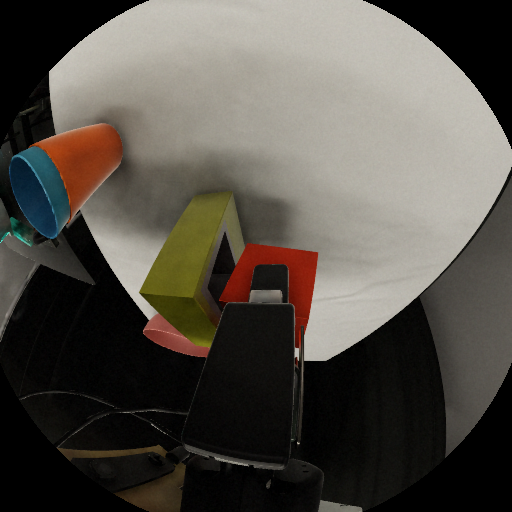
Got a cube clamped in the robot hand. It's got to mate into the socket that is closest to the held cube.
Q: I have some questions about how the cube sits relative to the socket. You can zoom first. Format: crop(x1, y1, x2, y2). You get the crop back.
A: crop(130, 150, 350, 370)
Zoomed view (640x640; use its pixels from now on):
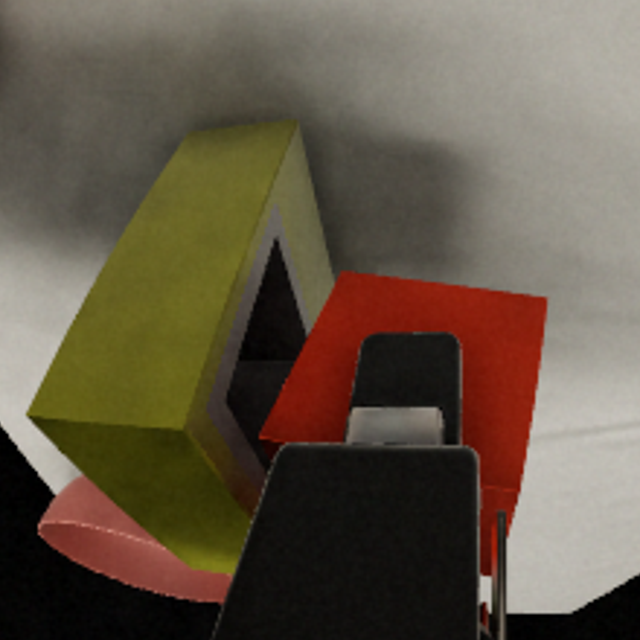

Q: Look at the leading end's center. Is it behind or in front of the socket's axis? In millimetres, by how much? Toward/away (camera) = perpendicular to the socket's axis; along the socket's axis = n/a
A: Can't tell exactly from this view: somewhere between 0.0 mm and 11.0 mm behind. I'd look again from closer, or from another side.

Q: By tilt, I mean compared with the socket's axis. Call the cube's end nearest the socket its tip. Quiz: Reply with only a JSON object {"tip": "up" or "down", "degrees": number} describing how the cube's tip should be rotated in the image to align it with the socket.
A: {"tip": "down", "degrees": 10}

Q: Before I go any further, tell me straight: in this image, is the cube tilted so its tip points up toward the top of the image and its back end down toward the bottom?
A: Yes

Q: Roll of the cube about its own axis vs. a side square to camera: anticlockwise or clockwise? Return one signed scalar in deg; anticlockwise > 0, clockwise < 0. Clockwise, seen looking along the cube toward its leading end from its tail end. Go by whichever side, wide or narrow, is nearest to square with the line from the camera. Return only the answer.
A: -31

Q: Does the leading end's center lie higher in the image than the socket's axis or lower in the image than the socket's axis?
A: Lower

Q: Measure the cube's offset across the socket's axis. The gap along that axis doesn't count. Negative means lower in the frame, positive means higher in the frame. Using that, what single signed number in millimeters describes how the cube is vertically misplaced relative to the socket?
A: -8.9 mm

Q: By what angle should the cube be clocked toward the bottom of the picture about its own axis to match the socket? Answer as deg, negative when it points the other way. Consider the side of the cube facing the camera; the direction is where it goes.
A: 1

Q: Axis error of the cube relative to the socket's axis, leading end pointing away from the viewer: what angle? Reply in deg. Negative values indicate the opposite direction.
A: 7

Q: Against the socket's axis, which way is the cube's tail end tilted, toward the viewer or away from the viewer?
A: Toward

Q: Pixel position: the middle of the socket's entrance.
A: (280, 376)

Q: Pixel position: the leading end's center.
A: (323, 409)

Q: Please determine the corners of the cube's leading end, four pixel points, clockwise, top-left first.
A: (341, 269), (364, 391), (308, 535), (256, 437)

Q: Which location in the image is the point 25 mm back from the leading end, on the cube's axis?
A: (413, 427)

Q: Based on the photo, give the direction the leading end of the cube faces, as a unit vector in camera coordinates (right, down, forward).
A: [-0.95, -0.14, 0.29]

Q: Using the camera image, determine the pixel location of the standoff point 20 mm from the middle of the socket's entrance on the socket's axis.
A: (352, 376)

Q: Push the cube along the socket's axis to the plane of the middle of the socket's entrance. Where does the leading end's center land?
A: (282, 408)

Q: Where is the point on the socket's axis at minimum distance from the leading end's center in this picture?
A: (321, 376)
